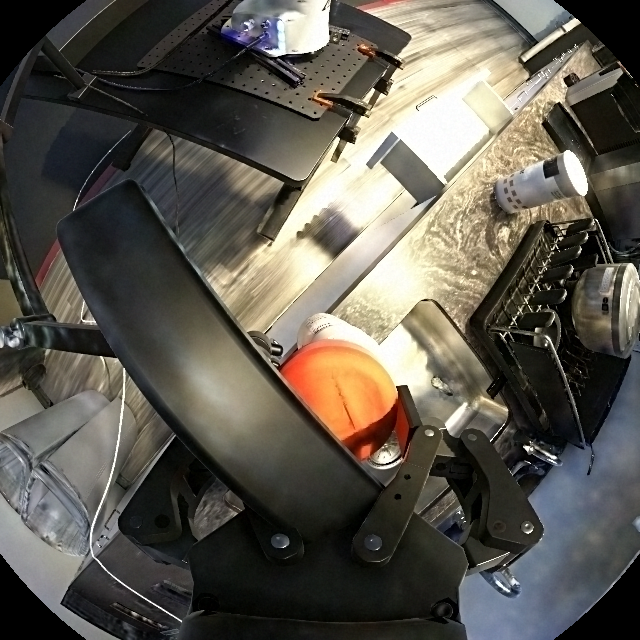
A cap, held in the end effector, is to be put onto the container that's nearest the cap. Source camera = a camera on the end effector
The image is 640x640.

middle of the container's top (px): [349, 369]
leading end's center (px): [333, 393]
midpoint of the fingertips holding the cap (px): [332, 391]
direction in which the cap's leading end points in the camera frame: [0.07, -0.10, 0.99]
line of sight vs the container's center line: 22°
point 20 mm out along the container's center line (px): [355, 376]
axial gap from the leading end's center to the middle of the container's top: 56.3 mm
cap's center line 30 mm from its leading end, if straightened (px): [344, 413]
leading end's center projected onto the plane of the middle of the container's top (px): [320, 369]

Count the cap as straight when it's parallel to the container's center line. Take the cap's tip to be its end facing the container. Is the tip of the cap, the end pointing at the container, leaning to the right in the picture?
Yes

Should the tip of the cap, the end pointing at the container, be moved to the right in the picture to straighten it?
No

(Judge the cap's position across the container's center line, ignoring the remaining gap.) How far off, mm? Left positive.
24.6 mm

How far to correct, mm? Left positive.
-24.6 mm

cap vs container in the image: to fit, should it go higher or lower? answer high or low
low

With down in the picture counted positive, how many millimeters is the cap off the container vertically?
-1.5 mm
